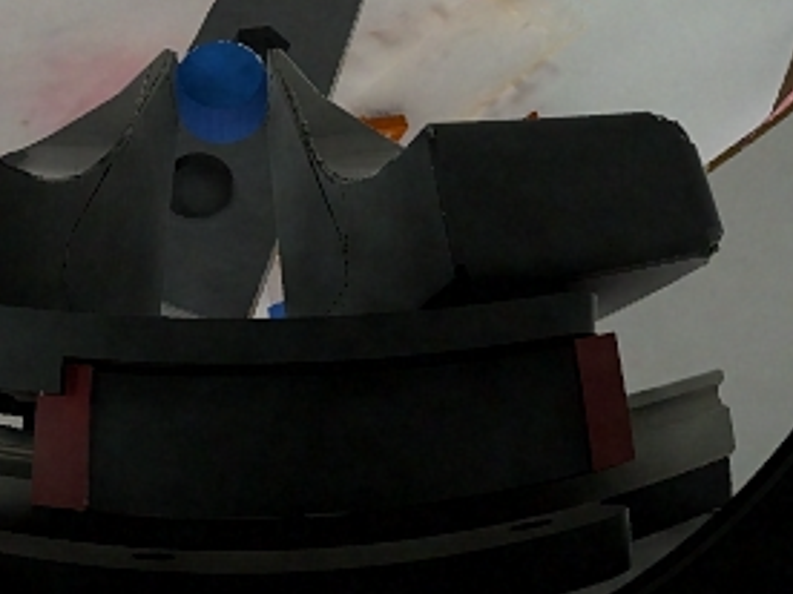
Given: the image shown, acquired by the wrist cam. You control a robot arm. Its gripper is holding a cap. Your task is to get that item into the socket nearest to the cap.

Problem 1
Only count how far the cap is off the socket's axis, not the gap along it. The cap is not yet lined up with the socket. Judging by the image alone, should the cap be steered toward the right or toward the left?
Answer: Toward the left
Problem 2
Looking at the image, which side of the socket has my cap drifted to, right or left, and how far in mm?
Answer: Right, 10 mm
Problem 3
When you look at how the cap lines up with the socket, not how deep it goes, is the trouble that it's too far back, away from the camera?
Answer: No
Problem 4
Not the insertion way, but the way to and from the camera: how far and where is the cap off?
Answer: 8 mm too close to the camera
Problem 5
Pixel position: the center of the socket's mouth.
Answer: (196, 185)
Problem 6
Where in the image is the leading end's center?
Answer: (222, 104)
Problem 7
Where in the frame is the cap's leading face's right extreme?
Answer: (267, 98)
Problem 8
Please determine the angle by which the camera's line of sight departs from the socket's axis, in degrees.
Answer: 27
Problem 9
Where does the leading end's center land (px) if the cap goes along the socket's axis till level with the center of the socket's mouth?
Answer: (231, 203)
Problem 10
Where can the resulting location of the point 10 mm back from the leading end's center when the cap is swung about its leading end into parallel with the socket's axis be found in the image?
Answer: (220, 80)
